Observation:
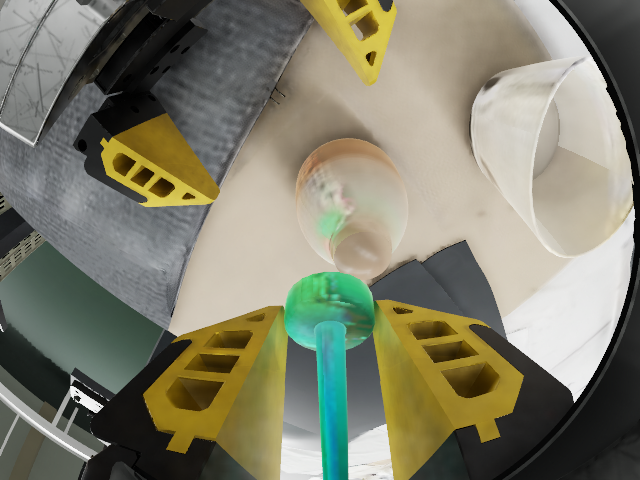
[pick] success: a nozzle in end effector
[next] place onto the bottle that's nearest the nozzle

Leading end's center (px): (329, 302)
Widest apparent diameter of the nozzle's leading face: 87 px
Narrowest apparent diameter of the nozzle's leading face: 59 px
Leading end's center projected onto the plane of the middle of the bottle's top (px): (328, 271)
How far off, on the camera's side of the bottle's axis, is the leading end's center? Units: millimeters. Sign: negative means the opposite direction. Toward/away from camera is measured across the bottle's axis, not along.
-5.0
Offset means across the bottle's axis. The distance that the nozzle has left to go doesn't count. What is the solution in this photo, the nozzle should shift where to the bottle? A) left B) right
B
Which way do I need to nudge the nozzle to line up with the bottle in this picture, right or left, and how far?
Right, 14.8 mm
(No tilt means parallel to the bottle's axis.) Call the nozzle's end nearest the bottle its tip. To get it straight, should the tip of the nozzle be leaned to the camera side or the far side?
Lean it 4° to the far side.
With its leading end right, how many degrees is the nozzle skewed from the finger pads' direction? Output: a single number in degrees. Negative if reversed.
1
